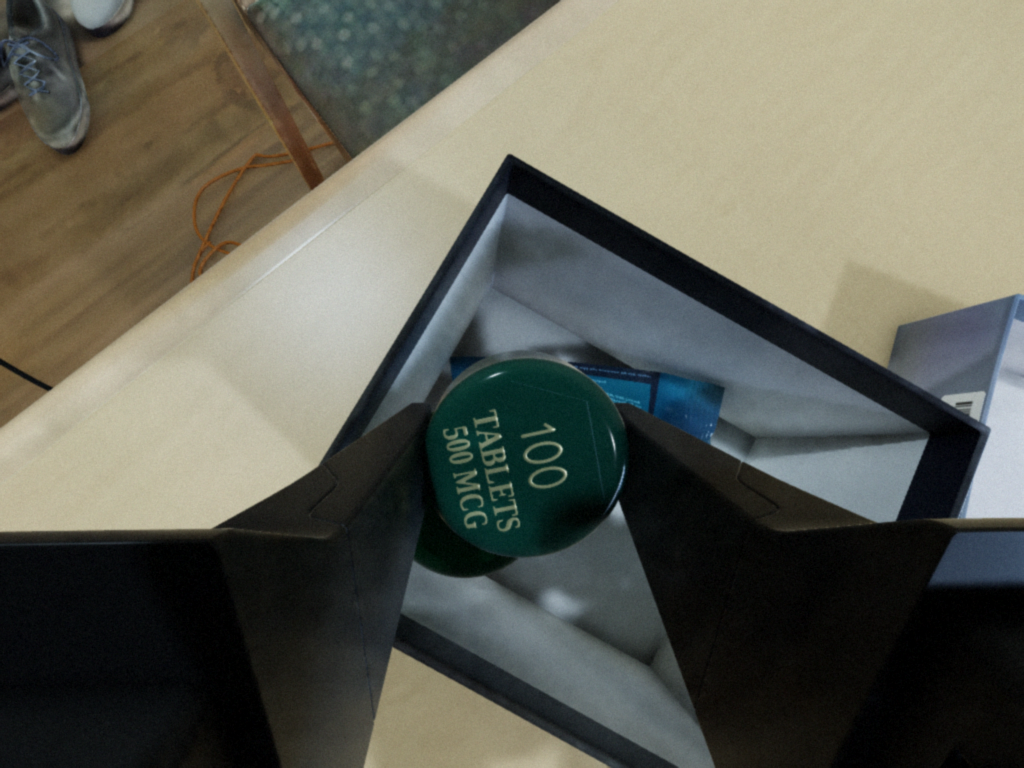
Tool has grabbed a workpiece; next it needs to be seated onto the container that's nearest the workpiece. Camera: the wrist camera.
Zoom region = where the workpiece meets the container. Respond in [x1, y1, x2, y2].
[290, 290, 650, 650]
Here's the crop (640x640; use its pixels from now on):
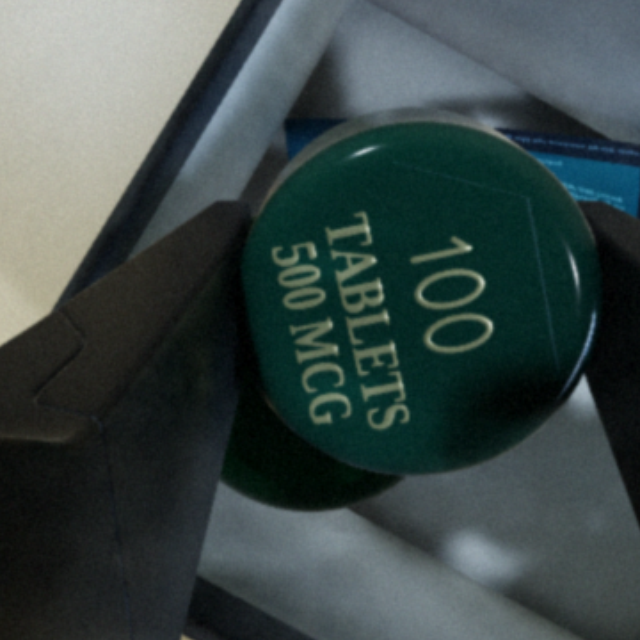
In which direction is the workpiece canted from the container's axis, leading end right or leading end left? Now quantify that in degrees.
2 degrees right
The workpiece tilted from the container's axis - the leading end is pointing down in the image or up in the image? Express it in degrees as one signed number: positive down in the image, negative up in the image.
-17
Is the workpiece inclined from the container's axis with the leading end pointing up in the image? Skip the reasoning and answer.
Yes
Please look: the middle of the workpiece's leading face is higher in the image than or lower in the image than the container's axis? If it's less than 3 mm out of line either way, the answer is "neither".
Higher
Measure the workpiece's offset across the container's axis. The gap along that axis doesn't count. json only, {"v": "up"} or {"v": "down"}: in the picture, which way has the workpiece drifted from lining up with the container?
{"v": "up"}
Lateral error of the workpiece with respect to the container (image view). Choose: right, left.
Right
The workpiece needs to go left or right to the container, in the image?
Left
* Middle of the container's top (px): [317, 372]
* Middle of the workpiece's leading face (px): [410, 262]
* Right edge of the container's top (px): [429, 371]
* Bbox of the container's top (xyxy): [202, 259, 428, 488]
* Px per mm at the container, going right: 7.3
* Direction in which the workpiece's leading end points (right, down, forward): [-0.06, -0.18, 0.98]
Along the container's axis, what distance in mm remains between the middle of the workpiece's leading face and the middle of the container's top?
Hard to tell when looking along the axis: roughly 12 to 25 mm. A look from the side would settle it.
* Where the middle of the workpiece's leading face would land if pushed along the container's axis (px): [398, 263]
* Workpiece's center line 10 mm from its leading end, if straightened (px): [420, 261]
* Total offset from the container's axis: 18.7 mm
